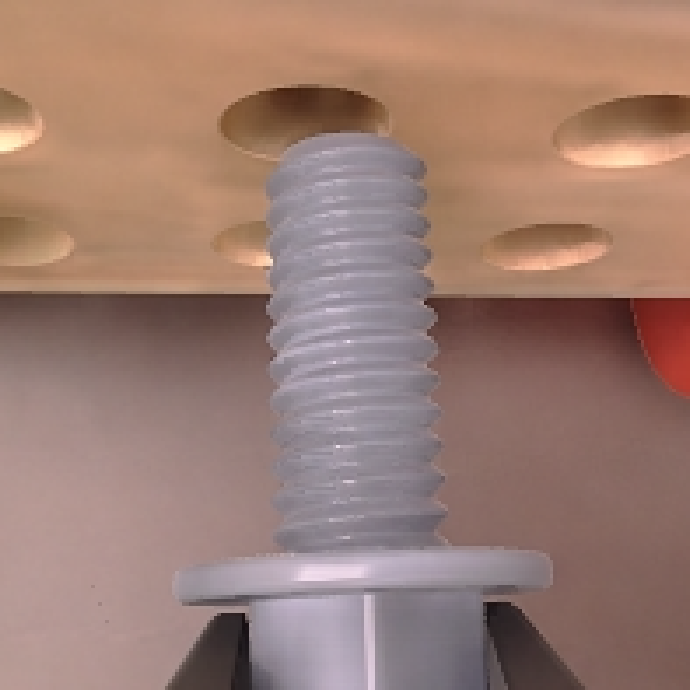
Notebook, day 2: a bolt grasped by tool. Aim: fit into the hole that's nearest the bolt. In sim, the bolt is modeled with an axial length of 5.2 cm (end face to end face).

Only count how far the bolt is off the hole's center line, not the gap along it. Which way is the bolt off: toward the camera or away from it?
Toward the camera, 2.4 mm.

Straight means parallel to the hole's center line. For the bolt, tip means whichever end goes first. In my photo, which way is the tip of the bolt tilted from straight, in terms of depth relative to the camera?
Toward the camera

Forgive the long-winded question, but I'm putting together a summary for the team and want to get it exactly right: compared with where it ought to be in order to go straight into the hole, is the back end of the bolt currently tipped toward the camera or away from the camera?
Away

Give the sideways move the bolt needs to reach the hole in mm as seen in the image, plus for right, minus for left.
-4.4 mm

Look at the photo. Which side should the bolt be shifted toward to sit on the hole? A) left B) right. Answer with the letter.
A

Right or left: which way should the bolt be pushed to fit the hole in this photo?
It should be pushed to the left.
